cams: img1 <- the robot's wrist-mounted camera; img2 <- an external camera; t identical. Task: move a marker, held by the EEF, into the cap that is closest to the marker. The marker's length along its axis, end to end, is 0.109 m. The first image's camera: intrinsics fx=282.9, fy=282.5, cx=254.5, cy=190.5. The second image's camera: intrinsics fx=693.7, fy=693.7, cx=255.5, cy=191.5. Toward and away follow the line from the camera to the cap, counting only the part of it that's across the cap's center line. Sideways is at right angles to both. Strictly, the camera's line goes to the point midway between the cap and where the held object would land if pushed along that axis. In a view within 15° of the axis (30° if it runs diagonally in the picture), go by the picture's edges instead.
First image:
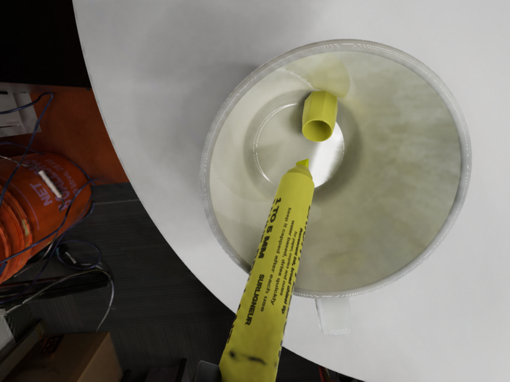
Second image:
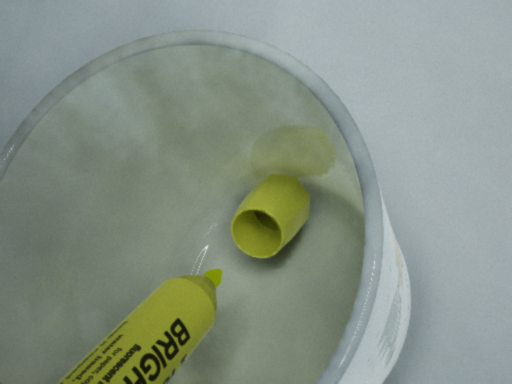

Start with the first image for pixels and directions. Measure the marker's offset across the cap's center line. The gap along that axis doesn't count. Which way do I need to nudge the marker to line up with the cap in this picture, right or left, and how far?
Right, 4 mm
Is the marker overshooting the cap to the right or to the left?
left
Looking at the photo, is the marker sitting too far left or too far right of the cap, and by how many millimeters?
Too far left, 4 mm
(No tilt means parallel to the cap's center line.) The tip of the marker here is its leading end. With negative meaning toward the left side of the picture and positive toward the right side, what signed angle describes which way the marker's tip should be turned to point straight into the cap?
-3°
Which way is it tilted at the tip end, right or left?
right
